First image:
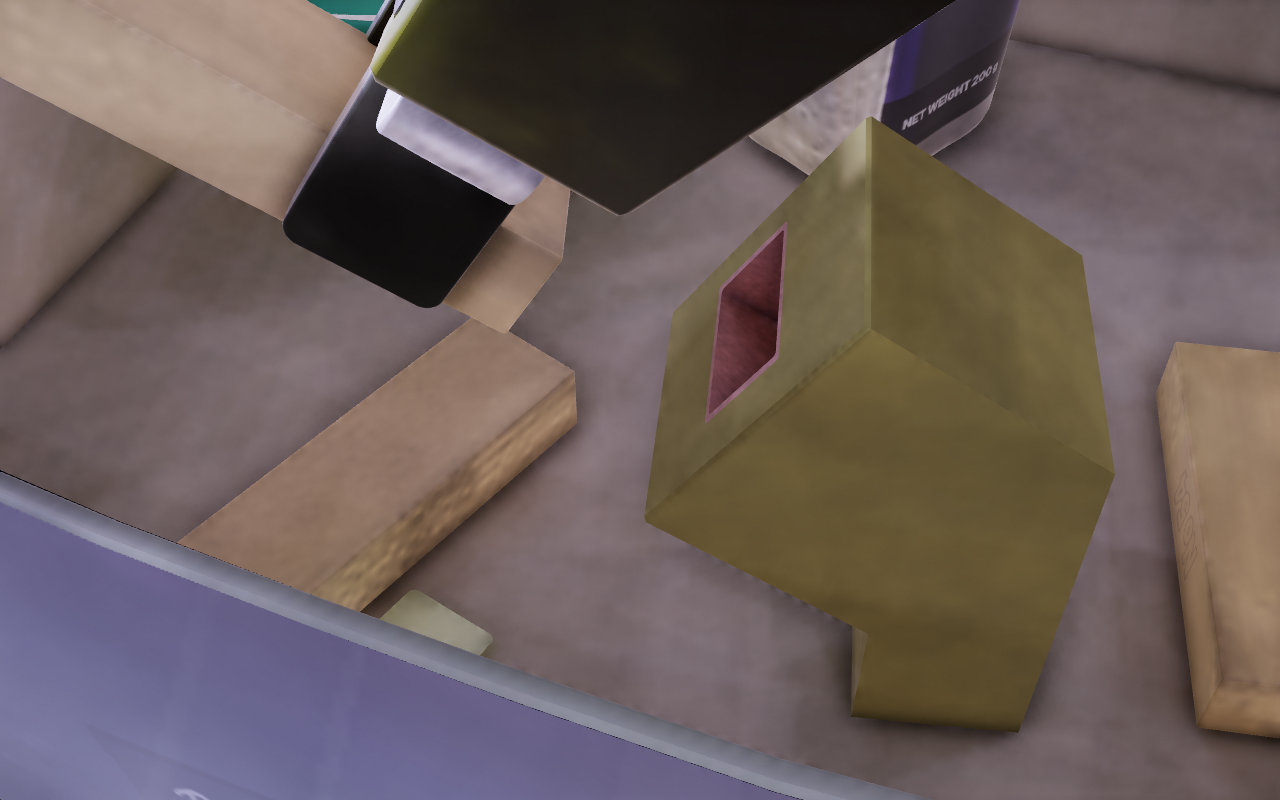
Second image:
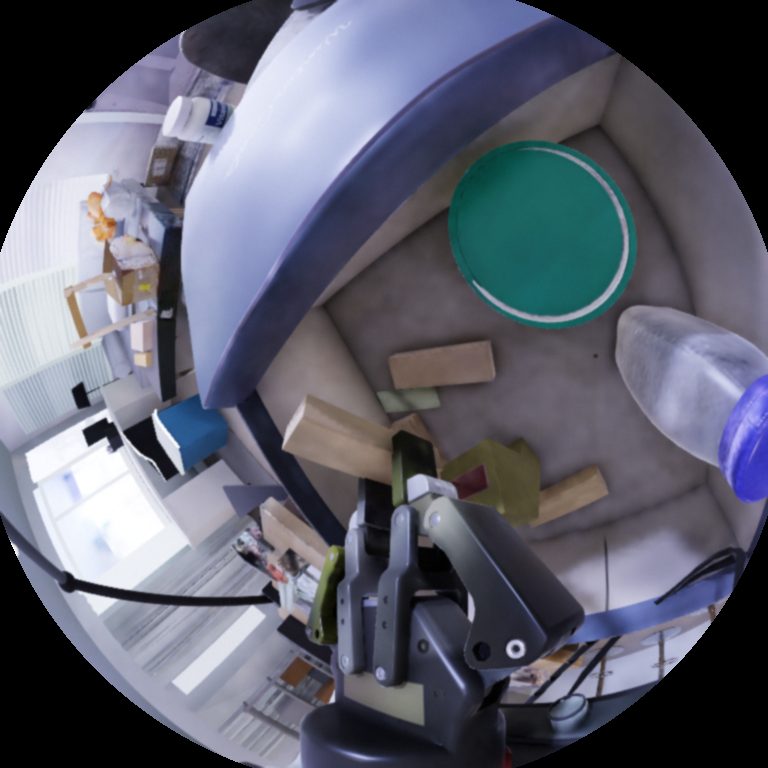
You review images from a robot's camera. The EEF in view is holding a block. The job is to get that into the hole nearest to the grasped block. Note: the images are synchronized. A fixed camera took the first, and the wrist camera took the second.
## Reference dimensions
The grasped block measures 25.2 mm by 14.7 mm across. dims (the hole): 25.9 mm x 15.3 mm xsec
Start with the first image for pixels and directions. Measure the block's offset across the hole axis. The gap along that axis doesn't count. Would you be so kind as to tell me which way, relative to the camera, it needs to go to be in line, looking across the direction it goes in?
Away from the camera
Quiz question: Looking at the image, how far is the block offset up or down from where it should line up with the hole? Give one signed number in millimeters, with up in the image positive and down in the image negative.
-4.6 mm
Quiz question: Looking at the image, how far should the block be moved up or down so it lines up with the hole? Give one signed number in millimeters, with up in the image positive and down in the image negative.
+4.6 mm
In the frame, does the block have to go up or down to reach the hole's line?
It has to go up in the frame.
